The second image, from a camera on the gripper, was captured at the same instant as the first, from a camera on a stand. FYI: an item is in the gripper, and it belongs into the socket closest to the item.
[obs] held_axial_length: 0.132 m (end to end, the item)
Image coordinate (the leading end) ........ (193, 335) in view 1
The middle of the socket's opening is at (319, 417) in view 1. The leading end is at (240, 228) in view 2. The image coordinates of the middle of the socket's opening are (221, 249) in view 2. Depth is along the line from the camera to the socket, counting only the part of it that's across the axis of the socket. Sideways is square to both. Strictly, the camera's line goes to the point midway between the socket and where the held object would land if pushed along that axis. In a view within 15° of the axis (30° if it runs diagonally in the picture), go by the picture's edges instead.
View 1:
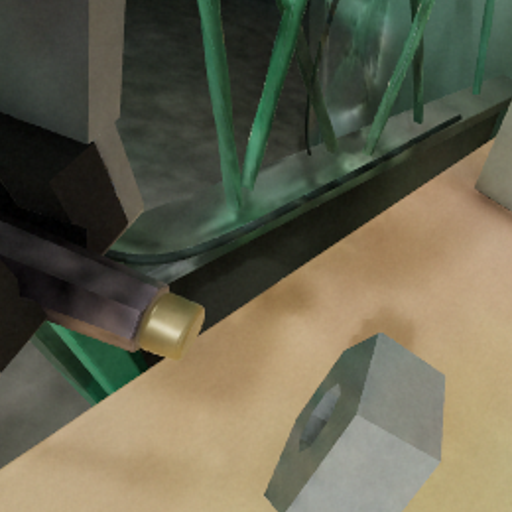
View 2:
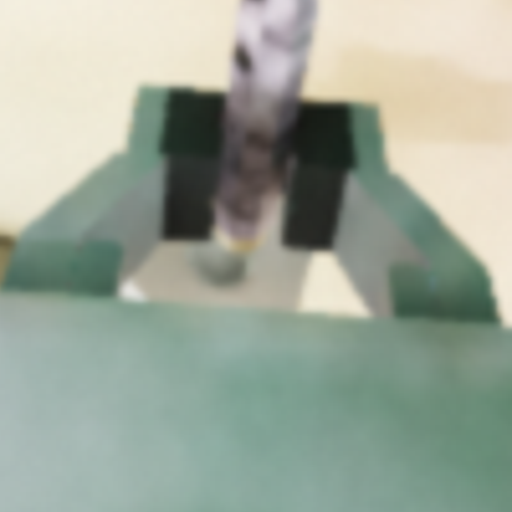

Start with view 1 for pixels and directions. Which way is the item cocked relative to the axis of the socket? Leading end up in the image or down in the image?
Up

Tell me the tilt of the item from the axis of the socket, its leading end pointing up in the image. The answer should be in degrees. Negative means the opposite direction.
8

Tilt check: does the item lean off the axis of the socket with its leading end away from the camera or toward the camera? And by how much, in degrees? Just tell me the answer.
Toward, 2 deg

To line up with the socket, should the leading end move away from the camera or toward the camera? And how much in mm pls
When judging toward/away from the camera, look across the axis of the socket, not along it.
Away, 6.3 mm

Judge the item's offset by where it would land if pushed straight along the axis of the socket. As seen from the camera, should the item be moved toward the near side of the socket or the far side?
far

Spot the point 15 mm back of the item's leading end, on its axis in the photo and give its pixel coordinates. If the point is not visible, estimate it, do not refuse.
(87, 292)

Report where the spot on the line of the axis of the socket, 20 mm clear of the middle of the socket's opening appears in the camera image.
(224, 366)

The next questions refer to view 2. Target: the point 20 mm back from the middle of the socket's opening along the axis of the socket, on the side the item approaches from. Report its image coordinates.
(239, 208)

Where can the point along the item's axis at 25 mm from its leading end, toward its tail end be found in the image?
(253, 150)

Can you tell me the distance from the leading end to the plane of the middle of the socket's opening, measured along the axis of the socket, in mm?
26.4 mm

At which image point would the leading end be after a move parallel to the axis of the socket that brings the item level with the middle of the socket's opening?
(216, 282)

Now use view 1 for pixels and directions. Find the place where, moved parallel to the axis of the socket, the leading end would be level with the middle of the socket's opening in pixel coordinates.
(331, 411)
